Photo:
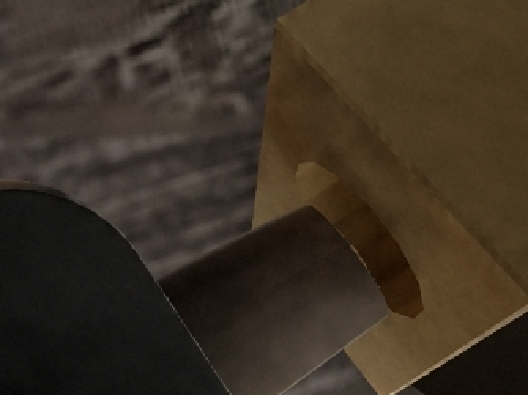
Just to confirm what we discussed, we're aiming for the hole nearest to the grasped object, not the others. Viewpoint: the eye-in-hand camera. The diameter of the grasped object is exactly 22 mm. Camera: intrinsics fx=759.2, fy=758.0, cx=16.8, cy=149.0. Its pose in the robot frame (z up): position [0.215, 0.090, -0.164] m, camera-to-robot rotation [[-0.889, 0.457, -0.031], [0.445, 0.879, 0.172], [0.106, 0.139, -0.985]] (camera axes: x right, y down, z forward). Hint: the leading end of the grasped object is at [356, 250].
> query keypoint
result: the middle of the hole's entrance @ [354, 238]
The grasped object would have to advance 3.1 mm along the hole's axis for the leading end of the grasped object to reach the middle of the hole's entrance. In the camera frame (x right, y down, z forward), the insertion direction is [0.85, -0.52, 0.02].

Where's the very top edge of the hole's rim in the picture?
[297, 164]

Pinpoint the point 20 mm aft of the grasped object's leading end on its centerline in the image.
[229, 328]

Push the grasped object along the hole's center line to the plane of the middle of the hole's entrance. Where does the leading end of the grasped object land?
[376, 238]

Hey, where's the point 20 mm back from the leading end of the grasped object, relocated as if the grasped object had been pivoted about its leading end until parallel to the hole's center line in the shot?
[231, 328]

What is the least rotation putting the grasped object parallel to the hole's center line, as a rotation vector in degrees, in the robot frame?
[0, -6, -3]

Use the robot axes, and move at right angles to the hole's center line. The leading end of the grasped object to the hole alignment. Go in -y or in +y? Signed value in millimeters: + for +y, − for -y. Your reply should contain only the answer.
+2.2

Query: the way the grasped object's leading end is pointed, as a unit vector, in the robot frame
[-0.99, -0.12, 0.10]

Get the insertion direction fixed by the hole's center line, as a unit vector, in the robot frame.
[-1.00, -0.08, 0.00]

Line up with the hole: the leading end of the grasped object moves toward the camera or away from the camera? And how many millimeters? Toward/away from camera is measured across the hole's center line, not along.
Away, 7.5 mm

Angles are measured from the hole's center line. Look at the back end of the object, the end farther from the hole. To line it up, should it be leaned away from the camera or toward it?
Toward it

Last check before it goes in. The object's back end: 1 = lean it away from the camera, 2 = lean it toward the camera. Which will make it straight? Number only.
2
